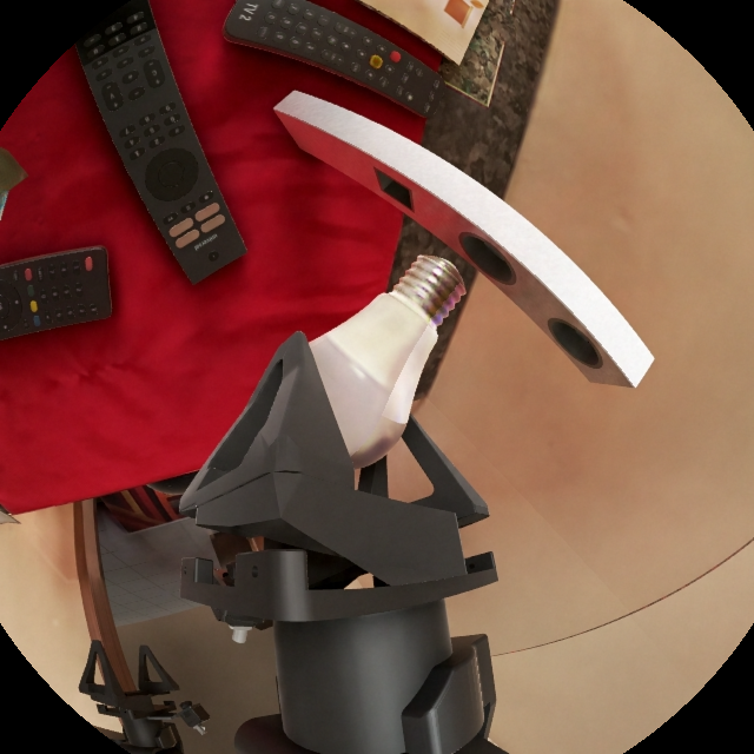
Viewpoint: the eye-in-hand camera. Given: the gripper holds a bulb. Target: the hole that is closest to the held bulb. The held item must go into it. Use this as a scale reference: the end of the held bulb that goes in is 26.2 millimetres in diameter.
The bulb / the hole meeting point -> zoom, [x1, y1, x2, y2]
[290, 160, 630, 500]
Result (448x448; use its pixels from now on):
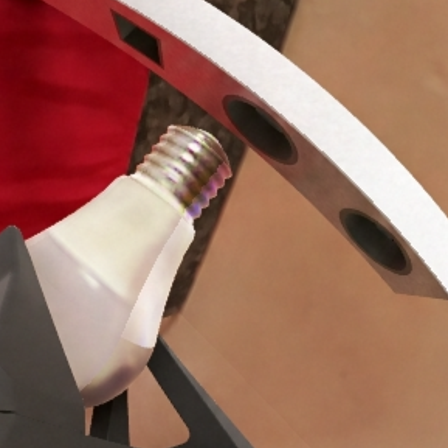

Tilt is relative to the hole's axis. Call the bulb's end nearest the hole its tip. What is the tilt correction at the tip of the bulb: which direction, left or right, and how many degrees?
Right, 4°

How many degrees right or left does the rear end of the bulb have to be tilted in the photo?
4° left.

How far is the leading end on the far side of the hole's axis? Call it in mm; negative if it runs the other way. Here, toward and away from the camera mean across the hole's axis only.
-2

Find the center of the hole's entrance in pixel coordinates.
(259, 130)

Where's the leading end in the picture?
(210, 138)

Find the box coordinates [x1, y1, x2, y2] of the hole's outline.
[227, 100, 292, 159]

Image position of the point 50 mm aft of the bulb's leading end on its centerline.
(117, 256)

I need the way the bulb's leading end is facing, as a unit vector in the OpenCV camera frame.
[0.61, -0.78, -0.14]

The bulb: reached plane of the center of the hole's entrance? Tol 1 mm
no

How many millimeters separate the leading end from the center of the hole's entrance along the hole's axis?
15 mm

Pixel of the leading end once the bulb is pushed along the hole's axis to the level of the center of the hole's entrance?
(237, 108)
